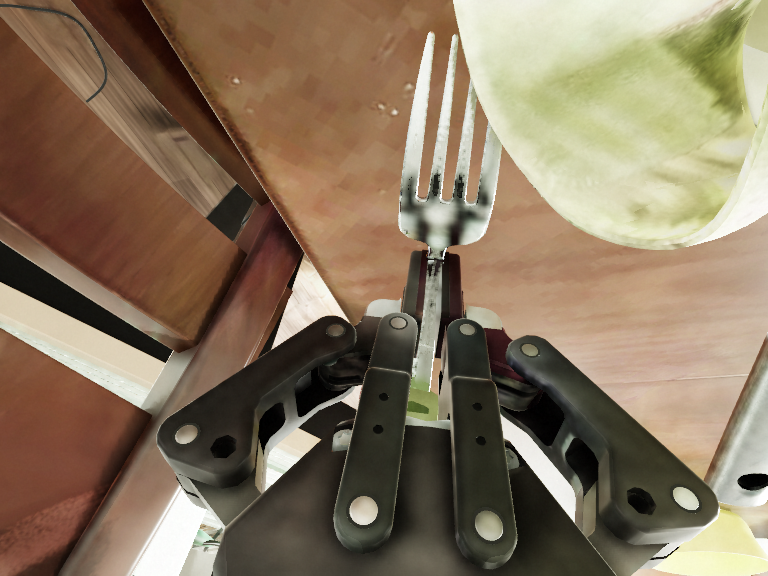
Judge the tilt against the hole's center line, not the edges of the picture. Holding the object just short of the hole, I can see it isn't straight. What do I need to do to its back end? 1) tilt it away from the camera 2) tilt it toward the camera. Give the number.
1
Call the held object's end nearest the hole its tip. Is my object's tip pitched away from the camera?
Yes.
